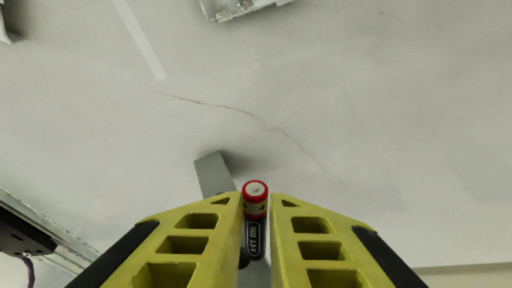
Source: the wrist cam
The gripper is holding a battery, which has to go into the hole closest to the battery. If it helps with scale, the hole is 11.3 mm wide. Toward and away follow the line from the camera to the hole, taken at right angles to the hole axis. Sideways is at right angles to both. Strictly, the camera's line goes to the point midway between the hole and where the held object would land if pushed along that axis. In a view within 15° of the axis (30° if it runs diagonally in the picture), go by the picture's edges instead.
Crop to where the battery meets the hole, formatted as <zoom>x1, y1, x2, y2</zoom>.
<zoom>200, 178, 310, 288</zoom>
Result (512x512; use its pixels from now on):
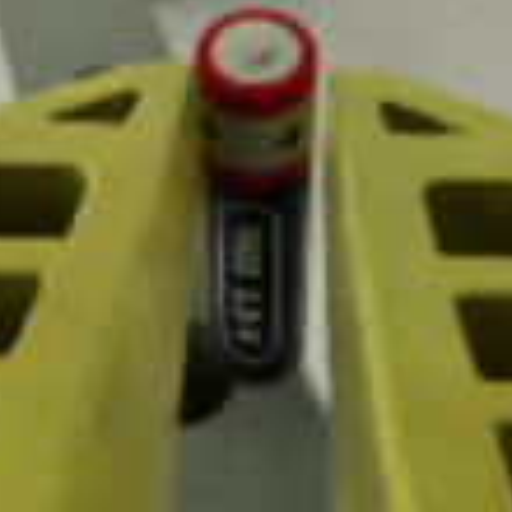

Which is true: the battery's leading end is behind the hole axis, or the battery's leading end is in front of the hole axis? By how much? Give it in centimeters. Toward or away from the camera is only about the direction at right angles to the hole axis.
0.5 cm in front

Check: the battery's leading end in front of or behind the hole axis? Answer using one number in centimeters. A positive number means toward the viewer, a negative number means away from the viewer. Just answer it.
+0.5

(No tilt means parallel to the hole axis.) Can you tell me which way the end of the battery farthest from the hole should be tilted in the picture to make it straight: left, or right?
Left

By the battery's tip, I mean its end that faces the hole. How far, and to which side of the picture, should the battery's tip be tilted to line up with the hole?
14.9° to the right

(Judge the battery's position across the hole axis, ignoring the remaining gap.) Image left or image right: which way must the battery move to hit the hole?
Image left

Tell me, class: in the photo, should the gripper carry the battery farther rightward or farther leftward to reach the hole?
It should carry it farther leftward.
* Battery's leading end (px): [257, 343]
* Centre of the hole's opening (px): [188, 372]
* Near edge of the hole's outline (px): [213, 415]
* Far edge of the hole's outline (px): [165, 332]
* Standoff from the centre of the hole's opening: 0.6 cm
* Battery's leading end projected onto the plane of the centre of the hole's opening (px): [270, 367]
